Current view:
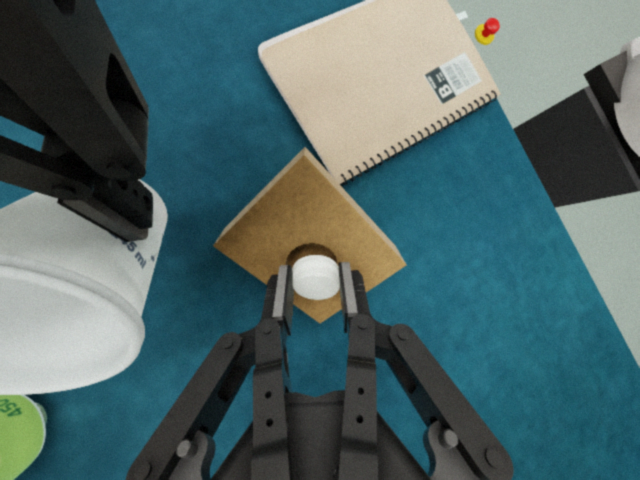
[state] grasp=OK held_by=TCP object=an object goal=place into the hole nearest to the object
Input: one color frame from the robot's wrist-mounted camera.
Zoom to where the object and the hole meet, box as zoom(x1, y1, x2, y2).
zoom(250, 180, 380, 310)
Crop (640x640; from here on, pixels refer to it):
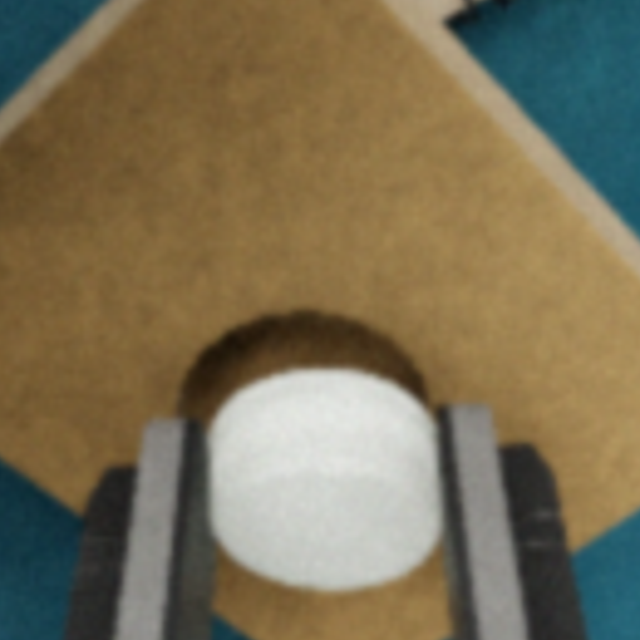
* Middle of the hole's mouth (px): [303, 421]
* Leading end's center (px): [322, 439]
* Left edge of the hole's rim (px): [175, 424]
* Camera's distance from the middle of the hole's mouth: 17.1 cm
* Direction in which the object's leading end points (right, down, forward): [-0.02, -0.71, 0.71]
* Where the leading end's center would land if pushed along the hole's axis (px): [322, 416]
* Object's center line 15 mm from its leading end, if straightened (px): [325, 511]
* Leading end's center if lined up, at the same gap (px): [303, 444]
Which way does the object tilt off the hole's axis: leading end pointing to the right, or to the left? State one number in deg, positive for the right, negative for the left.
1
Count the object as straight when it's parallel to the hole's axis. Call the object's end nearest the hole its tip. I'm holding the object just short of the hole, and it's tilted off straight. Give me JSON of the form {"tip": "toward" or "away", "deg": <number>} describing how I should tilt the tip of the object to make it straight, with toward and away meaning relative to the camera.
{"tip": "away", "deg": 15}
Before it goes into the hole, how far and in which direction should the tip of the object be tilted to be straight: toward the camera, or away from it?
15° away from the camera
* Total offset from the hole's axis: 2.8 mm
